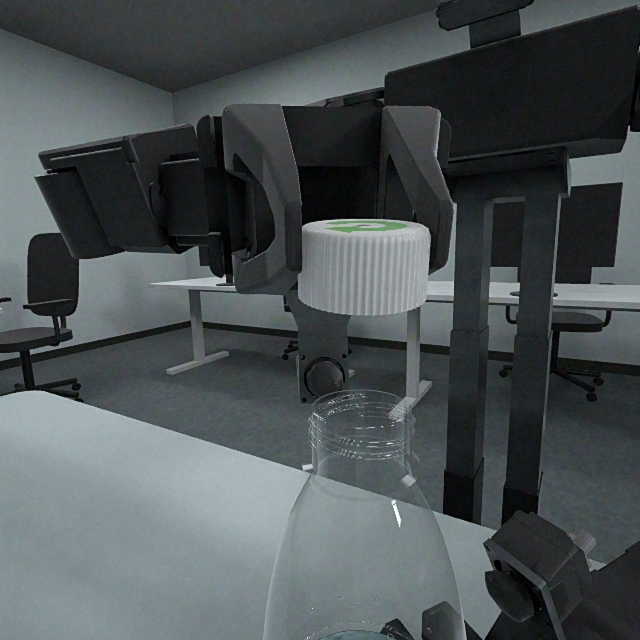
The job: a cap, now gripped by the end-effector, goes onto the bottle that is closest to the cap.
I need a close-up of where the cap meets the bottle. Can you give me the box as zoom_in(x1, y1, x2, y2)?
zoom_in(210, 170, 530, 490)
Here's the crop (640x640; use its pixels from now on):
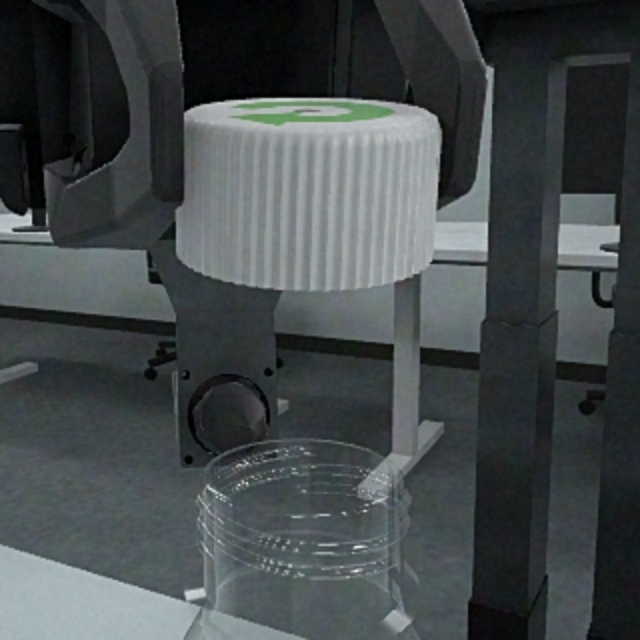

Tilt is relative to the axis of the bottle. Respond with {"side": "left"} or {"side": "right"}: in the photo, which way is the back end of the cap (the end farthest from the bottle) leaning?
{"side": "right"}

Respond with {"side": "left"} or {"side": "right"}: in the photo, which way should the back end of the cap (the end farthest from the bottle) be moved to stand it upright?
{"side": "left"}

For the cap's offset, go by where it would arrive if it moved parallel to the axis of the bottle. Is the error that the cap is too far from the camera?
No

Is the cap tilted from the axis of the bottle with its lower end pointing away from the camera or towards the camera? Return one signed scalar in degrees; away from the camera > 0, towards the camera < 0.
10

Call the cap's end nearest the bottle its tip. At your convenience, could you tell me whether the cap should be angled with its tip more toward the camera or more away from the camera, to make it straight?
Toward
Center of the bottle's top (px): (301, 472)
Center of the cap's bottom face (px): (302, 249)
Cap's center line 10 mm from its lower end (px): (304, 169)
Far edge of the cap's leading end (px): (302, 218)
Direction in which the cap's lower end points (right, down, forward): [0.01, 0.94, 0.34]
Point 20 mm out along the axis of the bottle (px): (300, 327)
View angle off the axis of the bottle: 68°
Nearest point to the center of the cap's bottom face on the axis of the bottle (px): (299, 247)
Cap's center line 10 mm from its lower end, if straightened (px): (301, 168)
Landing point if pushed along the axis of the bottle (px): (304, 479)
